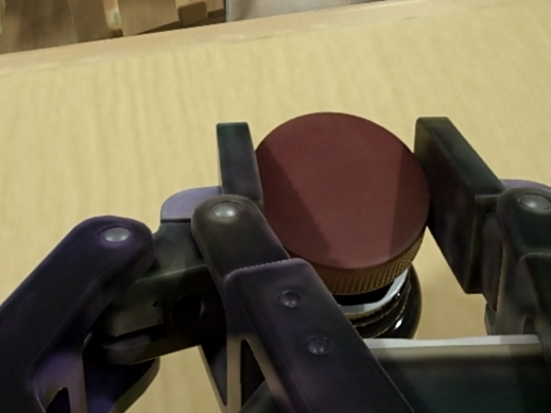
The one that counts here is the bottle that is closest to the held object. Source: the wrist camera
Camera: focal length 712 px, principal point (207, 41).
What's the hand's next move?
Tilt the held object's back end 4.7° left, pivoting on its lower end. Shift the held object 2.9 mm right and 5.5 mm away from the camera. Then slide it straight on.
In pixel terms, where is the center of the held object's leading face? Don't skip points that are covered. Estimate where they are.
(332, 208)
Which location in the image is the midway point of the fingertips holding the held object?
(327, 156)
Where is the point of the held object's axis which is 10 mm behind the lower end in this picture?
(337, 184)
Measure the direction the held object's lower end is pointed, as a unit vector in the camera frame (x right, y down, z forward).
[0.01, 0.69, 0.73]
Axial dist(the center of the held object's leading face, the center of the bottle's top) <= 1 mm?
No
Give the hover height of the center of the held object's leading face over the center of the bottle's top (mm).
27.1 mm
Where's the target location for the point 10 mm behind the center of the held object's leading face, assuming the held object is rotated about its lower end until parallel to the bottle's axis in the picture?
(333, 183)
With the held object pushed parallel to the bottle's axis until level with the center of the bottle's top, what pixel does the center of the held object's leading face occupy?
(327, 265)
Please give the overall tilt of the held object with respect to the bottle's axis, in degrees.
4.9°
